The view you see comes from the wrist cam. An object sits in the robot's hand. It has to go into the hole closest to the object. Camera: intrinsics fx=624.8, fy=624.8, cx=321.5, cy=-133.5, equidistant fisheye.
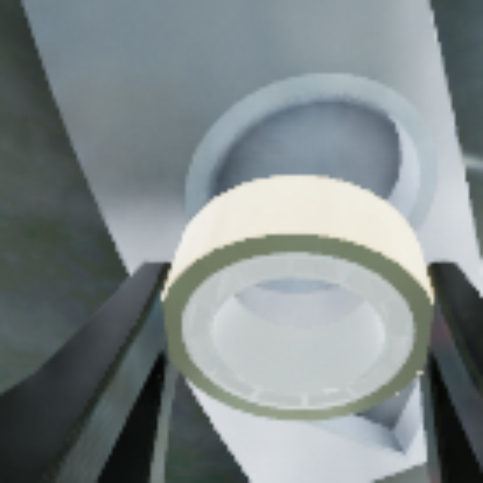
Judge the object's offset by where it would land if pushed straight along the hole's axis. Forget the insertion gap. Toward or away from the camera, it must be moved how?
Toward the camera

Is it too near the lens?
No

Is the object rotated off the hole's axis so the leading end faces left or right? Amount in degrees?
Right, 12.6°

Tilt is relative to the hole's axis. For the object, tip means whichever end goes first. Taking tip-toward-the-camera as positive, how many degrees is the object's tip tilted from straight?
-4.4 degrees

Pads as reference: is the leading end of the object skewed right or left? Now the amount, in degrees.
Right, 0.3°

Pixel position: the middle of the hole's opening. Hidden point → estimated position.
[317, 193]

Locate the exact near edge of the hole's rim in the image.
[281, 103]

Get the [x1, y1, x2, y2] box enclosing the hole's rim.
[208, 95, 419, 278]

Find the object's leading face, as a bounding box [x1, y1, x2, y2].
[178, 174, 422, 357]

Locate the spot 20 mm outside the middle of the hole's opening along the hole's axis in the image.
[345, 247]

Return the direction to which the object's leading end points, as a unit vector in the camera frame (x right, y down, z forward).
[-0.01, 0.01, 1.00]

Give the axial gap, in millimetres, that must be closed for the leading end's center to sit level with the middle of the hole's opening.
18.8 mm

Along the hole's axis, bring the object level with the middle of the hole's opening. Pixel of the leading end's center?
[279, 222]

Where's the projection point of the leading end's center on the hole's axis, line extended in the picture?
[343, 243]

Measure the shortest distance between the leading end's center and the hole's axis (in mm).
9.7 mm
